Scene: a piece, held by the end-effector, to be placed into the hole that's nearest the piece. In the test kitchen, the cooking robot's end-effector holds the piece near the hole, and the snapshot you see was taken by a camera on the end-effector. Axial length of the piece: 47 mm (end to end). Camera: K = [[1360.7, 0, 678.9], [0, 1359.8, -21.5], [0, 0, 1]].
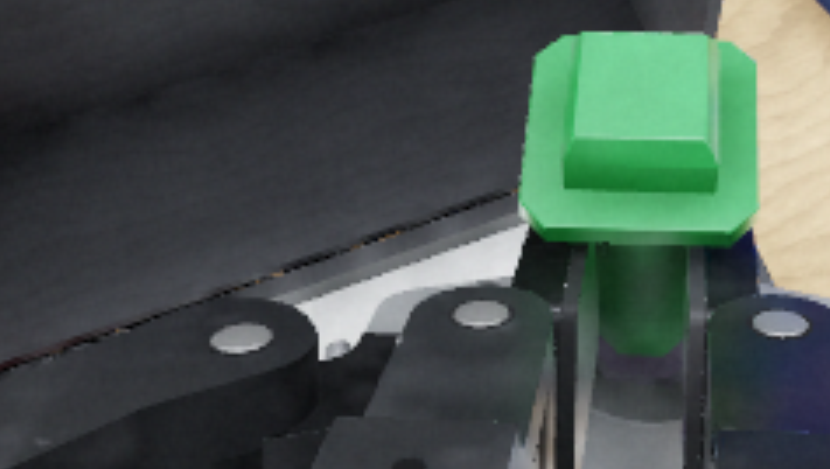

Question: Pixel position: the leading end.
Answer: (643, 306)
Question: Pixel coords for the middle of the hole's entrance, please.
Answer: (642, 317)
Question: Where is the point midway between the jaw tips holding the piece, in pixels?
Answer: (643, 256)
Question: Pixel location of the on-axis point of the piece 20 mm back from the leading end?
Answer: (643, 223)
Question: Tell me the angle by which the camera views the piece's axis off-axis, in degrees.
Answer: 27
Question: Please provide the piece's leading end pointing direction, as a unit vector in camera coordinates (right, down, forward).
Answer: [-0.02, 0.65, 0.76]
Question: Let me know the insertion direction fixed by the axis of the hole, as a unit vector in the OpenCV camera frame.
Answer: [-0.20, 0.73, 0.65]
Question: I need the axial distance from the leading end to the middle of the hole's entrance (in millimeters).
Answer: 3
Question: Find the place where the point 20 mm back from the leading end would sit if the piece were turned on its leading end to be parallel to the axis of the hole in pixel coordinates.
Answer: (676, 204)
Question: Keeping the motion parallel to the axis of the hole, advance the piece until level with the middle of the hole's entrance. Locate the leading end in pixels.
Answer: (640, 318)
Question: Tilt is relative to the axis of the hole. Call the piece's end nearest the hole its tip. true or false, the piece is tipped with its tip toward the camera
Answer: false
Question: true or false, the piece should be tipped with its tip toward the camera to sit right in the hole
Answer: true
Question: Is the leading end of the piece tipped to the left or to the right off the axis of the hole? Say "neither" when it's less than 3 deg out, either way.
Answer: right
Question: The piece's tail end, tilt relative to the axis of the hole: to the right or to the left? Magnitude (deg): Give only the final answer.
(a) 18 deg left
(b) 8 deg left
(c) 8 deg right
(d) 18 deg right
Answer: b
